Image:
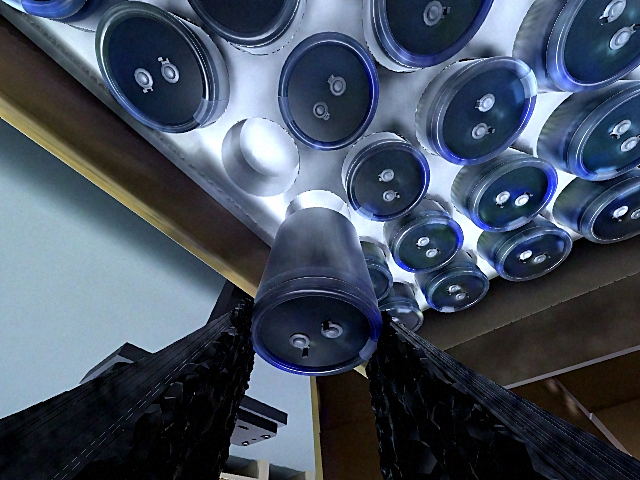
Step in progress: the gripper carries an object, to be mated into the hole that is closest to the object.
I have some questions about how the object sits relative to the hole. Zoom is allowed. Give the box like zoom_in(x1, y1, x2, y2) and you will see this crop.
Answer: zoom_in(170, 90, 450, 370)
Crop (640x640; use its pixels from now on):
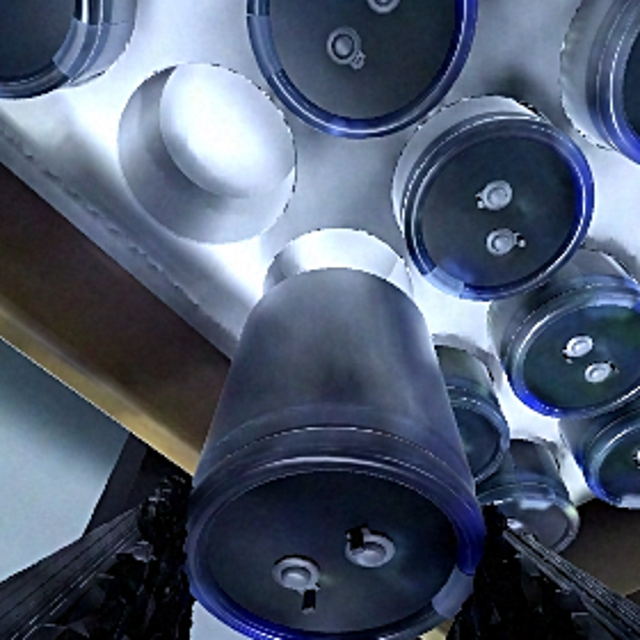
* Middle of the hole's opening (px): (337, 300)
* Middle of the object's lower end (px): (336, 353)
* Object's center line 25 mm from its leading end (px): (335, 434)
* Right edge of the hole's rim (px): (413, 300)
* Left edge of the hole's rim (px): (261, 300)
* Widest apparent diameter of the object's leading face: 189 px
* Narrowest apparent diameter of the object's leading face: 161 px
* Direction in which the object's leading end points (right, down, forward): [0.00, -0.51, 0.86]
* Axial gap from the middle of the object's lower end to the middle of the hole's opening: 33.4 mm
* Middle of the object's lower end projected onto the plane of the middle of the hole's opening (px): (336, 277)
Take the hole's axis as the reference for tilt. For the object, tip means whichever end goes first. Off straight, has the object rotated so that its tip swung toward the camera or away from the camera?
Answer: Away from the camera
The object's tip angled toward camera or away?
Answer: away
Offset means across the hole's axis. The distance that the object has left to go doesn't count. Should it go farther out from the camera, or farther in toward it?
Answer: Farther out from the camera, 6.7 mm.
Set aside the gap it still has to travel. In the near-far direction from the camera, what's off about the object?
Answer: It's too near the camera.
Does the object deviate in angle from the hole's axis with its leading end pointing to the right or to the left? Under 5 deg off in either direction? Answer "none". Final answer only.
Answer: none
